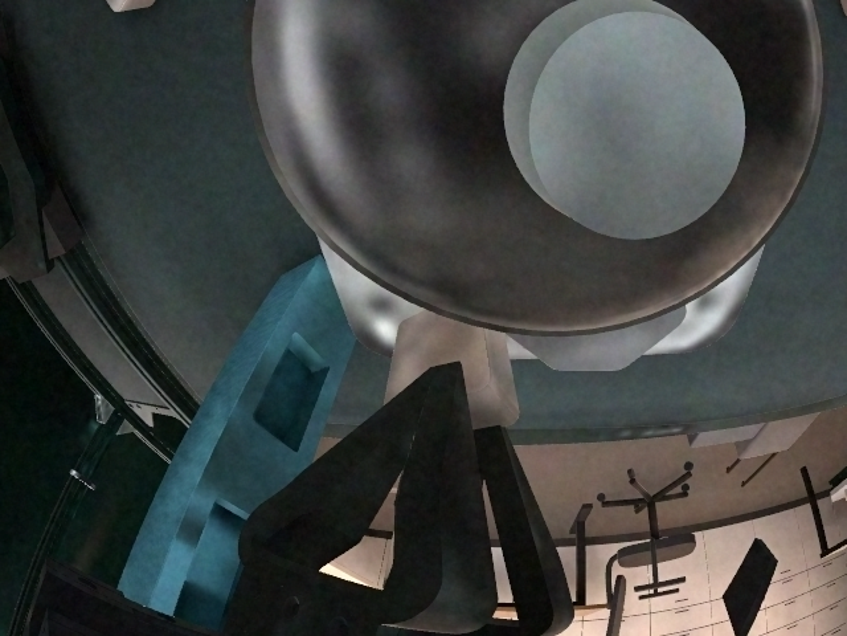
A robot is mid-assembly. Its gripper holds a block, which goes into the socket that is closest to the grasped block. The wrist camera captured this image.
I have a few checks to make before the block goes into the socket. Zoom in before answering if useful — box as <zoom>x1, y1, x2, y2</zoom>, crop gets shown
<zoom>170, 150, 560, 540</zoom>
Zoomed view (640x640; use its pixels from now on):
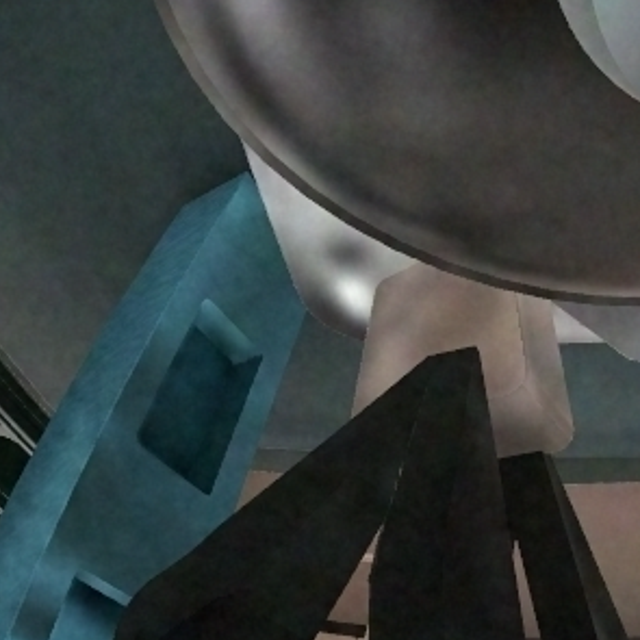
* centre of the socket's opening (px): (205, 392)
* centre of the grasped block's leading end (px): (390, 376)
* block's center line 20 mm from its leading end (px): (470, 349)
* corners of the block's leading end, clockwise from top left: (373, 281), (424, 337), (408, 477), (344, 426)
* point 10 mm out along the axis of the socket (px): (233, 385)
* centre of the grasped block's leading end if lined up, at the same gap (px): (351, 353)
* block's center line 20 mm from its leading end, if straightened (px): (471, 355)
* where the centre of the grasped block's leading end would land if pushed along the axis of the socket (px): (246, 410)
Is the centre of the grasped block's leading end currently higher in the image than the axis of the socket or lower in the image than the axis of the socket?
lower
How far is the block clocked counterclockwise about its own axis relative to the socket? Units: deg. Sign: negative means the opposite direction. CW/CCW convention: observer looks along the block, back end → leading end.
2
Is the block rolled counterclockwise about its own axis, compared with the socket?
yes
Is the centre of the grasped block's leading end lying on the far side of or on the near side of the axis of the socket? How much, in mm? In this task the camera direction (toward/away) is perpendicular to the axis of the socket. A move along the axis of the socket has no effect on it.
12.4 mm to the far side
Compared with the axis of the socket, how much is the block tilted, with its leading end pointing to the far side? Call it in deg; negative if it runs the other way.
0
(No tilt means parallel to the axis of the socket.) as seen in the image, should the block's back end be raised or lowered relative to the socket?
it should be lowered.
